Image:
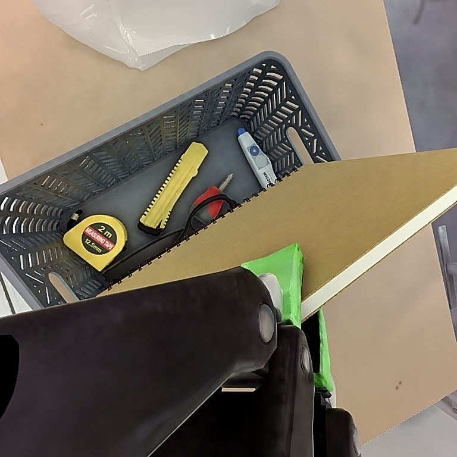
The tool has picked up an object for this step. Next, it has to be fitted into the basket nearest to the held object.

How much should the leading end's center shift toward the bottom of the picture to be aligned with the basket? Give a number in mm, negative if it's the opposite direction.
-1
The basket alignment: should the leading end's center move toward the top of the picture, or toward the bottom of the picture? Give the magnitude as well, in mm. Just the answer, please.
Up, 1 mm
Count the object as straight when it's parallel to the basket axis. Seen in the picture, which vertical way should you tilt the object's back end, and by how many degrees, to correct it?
Up, 10°
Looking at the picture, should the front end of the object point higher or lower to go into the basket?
lower
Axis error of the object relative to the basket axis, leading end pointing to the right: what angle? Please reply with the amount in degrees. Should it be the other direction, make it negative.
-5
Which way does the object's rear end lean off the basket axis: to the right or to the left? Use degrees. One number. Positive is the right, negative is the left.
5
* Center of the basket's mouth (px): (210, 225)
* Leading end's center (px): (209, 226)
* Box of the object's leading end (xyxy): [109, 170, 294, 291]
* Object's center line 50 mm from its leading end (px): (226, 239)
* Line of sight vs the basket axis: 9°
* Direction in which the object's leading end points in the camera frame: [-0.31, -0.18, 0.93]
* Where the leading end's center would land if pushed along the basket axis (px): (208, 226)
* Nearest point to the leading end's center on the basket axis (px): (211, 225)
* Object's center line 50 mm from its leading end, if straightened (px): (220, 227)
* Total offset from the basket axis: 2 mm
